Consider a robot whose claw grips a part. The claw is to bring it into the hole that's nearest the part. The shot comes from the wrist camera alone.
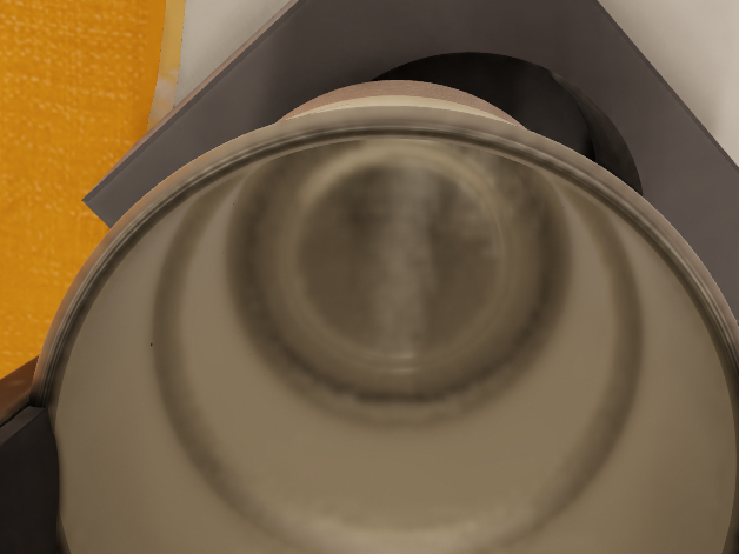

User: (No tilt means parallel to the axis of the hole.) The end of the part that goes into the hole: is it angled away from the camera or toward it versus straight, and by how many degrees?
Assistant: Away from the camera, 4°
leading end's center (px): (397, 255)
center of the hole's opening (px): (466, 233)
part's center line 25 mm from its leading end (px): (396, 297)
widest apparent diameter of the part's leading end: 323 px
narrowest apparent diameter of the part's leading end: 312 px
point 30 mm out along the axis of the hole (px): (492, 286)
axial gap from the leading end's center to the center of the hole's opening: 4.7 mm
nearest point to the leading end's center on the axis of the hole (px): (469, 240)
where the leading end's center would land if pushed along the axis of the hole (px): (395, 248)
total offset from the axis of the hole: 14.3 mm
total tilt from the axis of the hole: 5°
